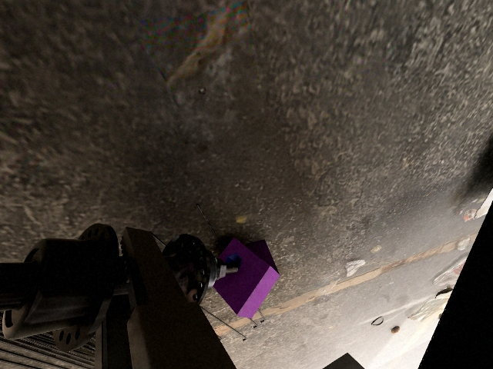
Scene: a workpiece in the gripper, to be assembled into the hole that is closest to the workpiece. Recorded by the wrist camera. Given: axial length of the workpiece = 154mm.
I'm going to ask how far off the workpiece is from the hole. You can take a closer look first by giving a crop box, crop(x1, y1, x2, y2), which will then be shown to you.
crop(170, 220, 270, 320)
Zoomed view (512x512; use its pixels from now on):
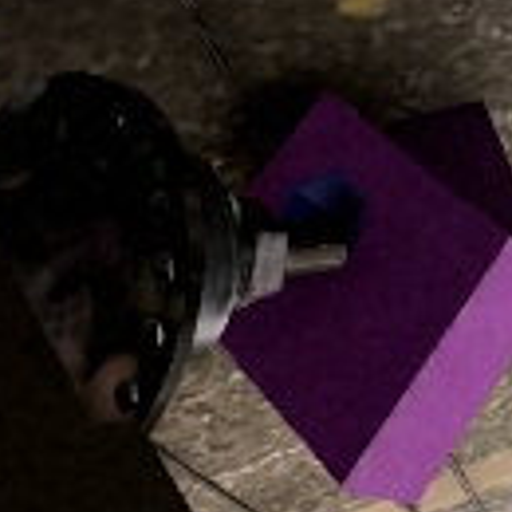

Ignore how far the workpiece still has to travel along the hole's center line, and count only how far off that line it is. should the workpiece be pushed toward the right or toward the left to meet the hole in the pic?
toward the left

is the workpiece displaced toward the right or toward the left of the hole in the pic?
toward the right

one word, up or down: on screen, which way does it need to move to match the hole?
up

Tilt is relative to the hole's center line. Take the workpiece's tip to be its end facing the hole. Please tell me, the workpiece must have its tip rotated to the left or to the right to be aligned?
To the left.

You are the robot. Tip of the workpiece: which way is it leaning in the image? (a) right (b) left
a

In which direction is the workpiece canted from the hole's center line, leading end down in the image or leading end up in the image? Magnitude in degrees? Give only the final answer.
up, 15 deg
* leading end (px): (331,245)
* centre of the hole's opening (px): (321,218)
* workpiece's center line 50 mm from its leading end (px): (81,265)
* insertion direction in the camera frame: [0.37, 0.59, 0.72]
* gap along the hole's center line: 6.6 mm
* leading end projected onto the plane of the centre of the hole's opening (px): (347,256)
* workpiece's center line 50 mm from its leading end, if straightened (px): (159,133)
